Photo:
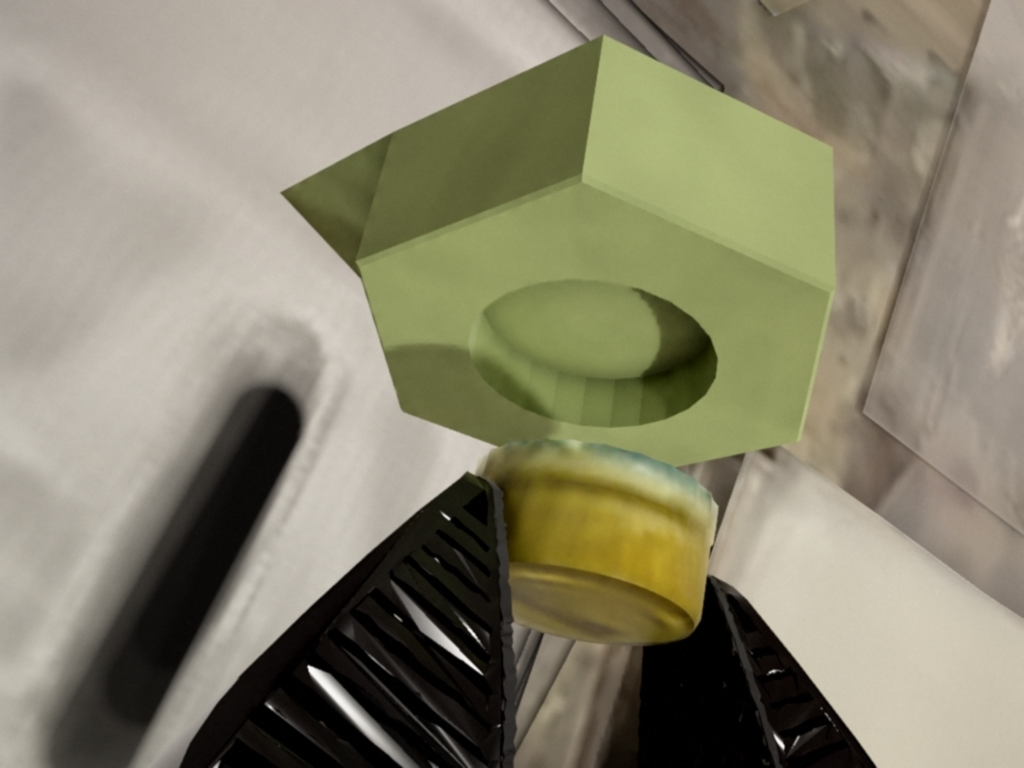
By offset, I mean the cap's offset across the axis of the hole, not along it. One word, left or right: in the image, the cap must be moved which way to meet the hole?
left
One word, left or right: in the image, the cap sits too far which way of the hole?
right
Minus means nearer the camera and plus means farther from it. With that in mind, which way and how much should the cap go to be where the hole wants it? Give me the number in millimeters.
+3.9 mm
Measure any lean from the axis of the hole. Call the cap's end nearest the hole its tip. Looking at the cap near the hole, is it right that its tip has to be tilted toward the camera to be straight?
No
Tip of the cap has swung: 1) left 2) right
2
